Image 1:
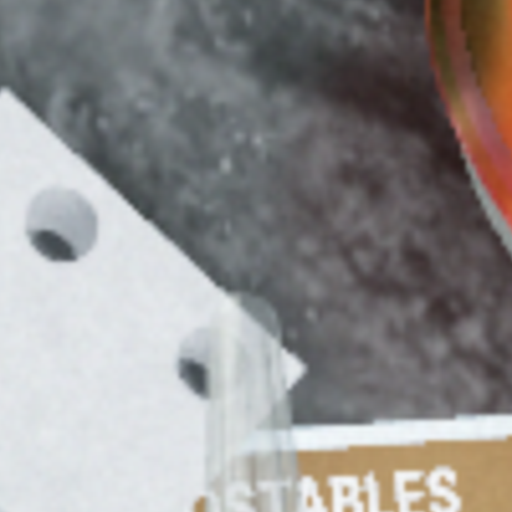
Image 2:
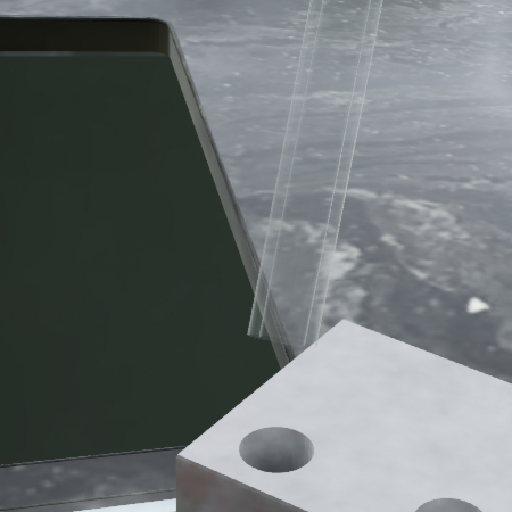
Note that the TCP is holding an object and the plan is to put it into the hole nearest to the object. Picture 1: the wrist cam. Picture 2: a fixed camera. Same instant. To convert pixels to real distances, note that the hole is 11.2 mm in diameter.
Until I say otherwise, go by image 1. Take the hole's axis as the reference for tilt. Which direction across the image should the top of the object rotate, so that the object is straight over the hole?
Right
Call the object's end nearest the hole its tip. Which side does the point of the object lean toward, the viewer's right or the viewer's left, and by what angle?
The viewer's right, 12°
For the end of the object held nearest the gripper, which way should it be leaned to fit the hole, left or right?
right
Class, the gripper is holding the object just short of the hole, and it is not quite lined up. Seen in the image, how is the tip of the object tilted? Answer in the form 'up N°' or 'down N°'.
up 28°
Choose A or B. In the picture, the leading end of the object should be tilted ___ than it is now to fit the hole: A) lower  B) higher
A
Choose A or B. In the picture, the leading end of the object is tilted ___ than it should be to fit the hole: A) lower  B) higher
B
